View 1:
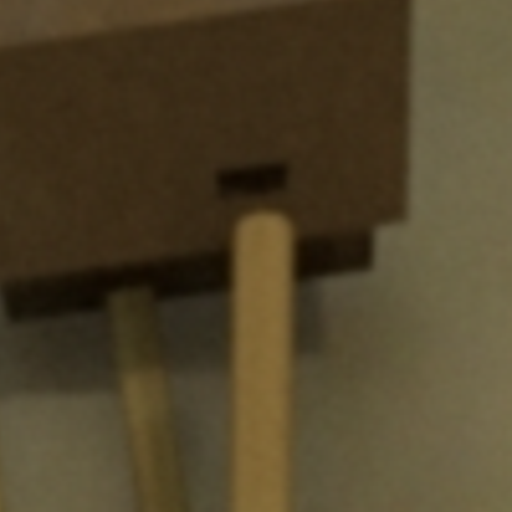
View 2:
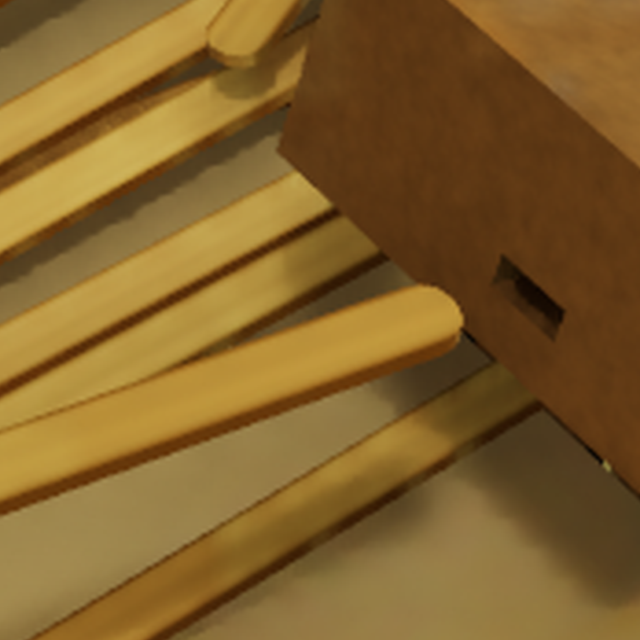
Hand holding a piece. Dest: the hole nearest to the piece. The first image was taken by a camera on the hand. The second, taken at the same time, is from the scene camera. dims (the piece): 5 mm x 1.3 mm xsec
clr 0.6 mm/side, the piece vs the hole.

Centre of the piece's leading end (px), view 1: (264, 219)
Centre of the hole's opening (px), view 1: (252, 181)
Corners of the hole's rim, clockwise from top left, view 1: (215, 171), (287, 161), (288, 190), (217, 201)
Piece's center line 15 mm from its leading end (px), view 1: (262, 374)
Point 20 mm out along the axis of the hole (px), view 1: (282, 330)
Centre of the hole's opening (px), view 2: (528, 297)
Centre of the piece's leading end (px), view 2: (454, 309)
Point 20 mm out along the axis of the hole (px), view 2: (291, 367)
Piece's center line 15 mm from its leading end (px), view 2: (241, 386)
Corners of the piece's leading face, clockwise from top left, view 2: (436, 278), (474, 327), (472, 341), (433, 292)
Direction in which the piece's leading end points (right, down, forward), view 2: [0.84, -0.33, 0.42]
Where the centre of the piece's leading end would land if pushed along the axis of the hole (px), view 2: (534, 286)
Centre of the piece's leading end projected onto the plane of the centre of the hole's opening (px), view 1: (253, 168)
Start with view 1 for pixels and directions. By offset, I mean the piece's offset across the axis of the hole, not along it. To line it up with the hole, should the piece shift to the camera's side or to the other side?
the other side
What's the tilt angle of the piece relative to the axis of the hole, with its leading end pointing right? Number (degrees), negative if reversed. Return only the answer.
10
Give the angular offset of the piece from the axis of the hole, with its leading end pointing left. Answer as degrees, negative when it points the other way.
-10
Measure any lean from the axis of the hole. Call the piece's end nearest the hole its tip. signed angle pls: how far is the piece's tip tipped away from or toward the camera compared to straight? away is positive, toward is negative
-13°
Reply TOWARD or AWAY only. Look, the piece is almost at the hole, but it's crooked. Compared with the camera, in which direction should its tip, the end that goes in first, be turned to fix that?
AWAY
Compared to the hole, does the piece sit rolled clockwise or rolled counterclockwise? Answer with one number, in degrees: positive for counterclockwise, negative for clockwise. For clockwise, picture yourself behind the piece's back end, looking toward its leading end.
-2
